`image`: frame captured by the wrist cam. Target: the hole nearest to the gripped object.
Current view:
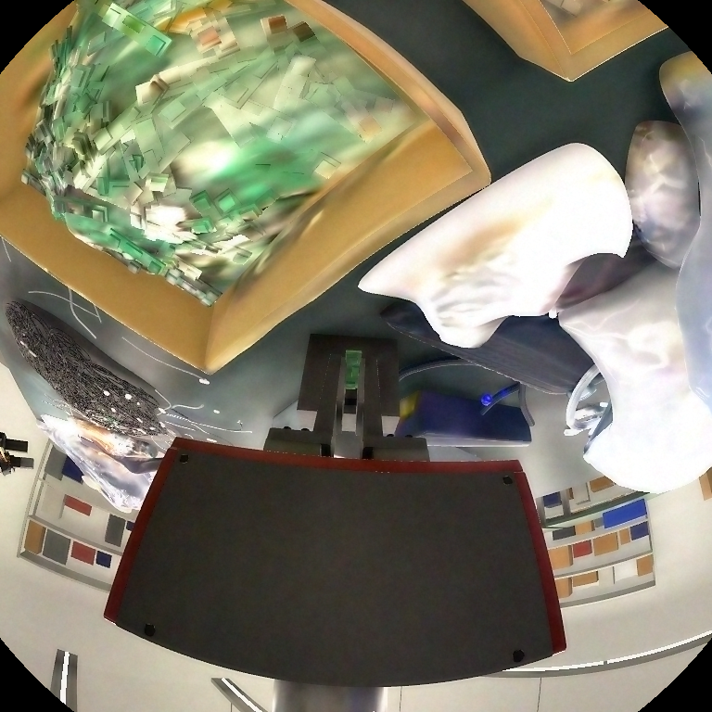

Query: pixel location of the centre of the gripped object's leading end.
(351, 388)
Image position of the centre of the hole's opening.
(350, 401)
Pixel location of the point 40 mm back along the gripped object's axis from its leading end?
(353, 352)
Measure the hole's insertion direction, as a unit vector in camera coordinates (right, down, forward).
[-0.05, 0.61, 0.79]
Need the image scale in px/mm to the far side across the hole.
1.3
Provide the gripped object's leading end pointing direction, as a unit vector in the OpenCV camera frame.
[-0.04, 0.57, 0.82]
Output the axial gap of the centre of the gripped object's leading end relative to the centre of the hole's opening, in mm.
15.3 mm
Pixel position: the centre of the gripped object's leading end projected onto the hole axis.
(351, 390)
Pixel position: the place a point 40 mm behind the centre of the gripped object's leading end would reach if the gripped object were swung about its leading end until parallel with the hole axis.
(354, 349)
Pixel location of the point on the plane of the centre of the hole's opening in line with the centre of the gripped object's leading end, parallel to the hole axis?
(350, 399)
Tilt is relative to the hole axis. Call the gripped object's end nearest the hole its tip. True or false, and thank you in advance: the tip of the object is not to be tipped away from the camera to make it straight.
True
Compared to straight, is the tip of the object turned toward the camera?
No
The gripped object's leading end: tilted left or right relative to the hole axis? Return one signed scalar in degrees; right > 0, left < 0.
0.3
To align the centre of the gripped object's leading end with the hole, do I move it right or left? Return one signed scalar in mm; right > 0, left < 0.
0.1
